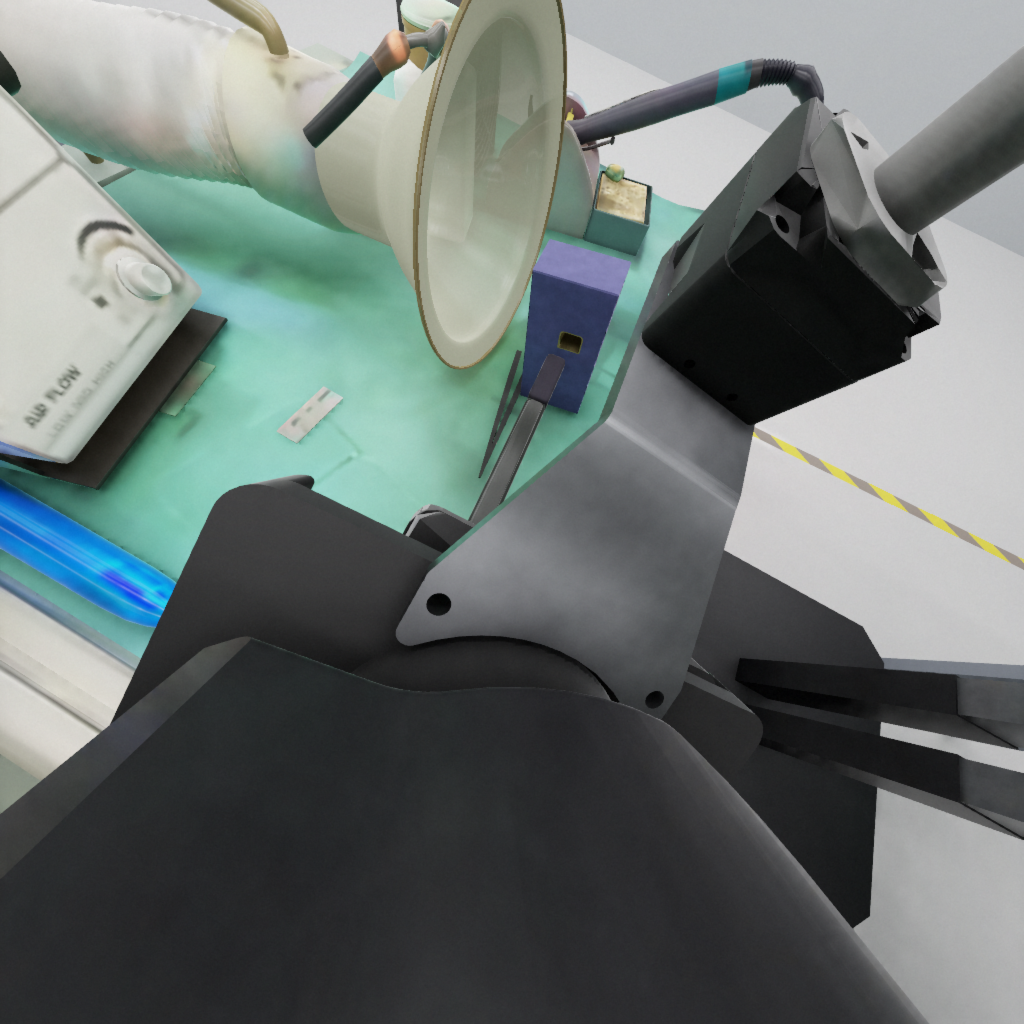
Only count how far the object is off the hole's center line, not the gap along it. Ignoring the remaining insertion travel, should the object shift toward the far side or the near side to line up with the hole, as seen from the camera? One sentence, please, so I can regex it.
It should shift toward the far side.
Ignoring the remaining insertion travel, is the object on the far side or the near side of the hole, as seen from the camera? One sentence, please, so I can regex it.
It is on the near side.
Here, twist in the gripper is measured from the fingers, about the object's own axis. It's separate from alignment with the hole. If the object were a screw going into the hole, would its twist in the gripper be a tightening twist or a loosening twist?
It would be a loosening twist of 14 degrees.
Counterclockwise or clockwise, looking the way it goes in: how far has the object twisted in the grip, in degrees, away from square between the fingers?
counterclockwise, 14 degrees
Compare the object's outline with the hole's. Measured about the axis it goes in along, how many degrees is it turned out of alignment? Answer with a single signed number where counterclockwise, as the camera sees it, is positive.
-7 degrees
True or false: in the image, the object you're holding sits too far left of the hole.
True
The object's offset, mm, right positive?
-3.5 mm
